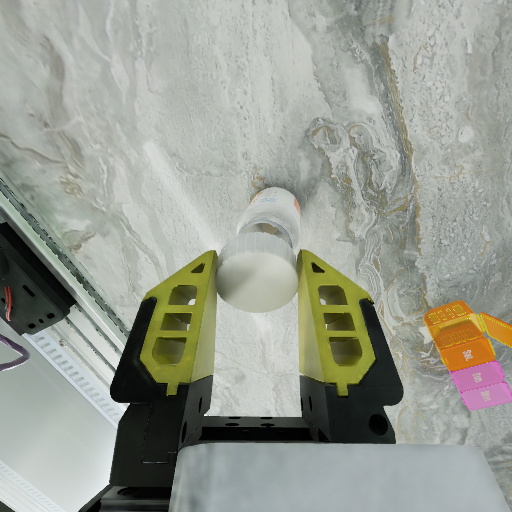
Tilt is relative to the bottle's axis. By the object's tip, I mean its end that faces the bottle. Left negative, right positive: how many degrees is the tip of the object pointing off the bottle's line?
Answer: -11.0°
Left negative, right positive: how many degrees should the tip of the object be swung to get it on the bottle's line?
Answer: 11.0°
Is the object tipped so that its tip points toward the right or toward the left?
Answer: Its tip points toward the left.
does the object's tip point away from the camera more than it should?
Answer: no
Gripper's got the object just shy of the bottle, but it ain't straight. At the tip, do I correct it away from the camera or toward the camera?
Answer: Away
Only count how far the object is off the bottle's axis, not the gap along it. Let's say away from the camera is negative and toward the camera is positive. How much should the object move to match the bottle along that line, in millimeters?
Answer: -1.9 mm
